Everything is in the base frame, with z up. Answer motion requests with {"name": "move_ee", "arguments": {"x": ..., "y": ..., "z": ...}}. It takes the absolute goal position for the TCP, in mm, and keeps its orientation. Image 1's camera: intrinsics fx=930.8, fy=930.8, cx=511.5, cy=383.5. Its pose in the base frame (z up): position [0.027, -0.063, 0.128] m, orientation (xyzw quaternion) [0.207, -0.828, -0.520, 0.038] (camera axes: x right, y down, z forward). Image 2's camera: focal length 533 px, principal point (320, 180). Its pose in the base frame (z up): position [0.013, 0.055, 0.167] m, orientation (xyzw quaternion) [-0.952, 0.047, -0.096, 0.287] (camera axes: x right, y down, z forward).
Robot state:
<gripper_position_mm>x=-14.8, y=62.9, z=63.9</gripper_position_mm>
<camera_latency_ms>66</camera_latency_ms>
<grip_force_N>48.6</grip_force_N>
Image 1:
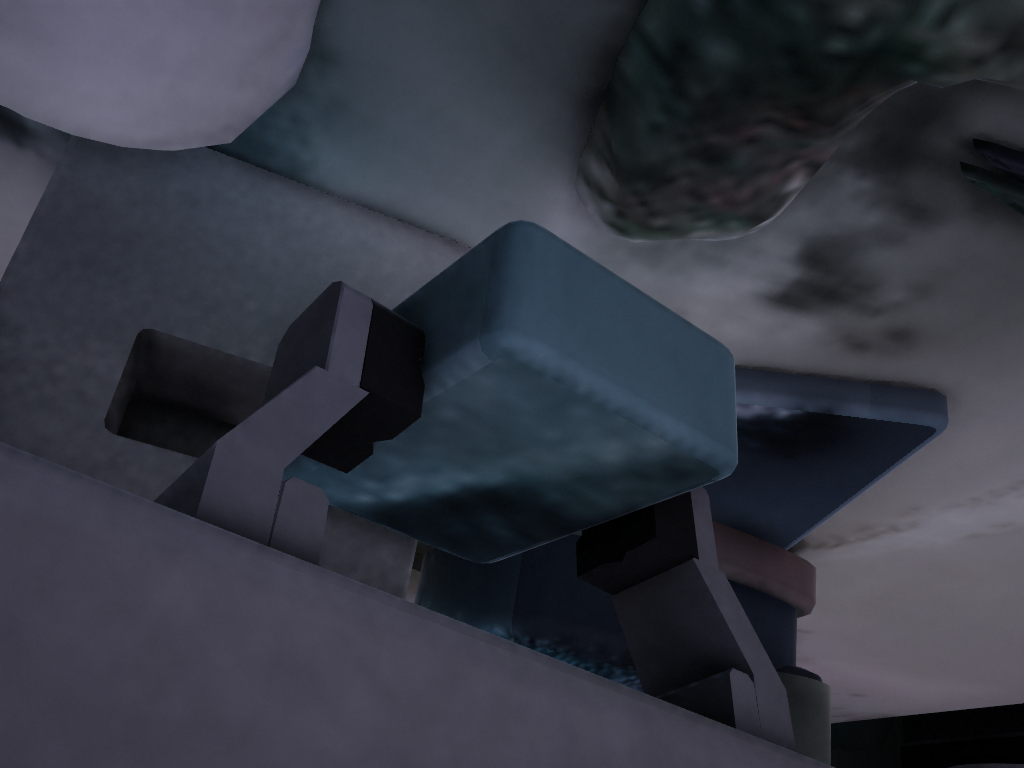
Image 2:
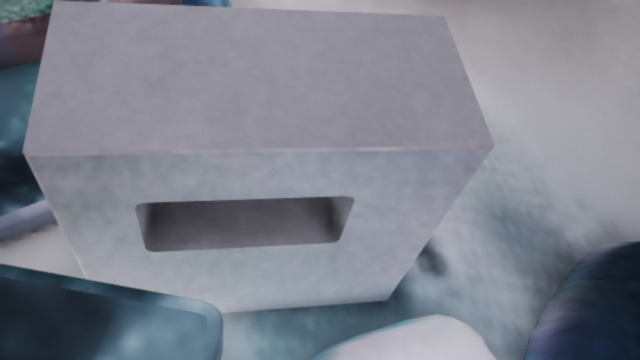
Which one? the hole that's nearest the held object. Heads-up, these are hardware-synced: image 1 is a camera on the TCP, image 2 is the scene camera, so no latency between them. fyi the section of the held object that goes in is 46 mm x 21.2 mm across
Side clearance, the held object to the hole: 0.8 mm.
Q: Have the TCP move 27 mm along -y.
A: {"name": "move_ee", "arguments": {"x": -14.8, "y": 35.9, "z": 63.9}}
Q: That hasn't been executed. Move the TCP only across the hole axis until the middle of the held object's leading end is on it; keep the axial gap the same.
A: {"name": "move_ee", "arguments": {"x": 12.9, "y": 62.6, "z": 52.4}}
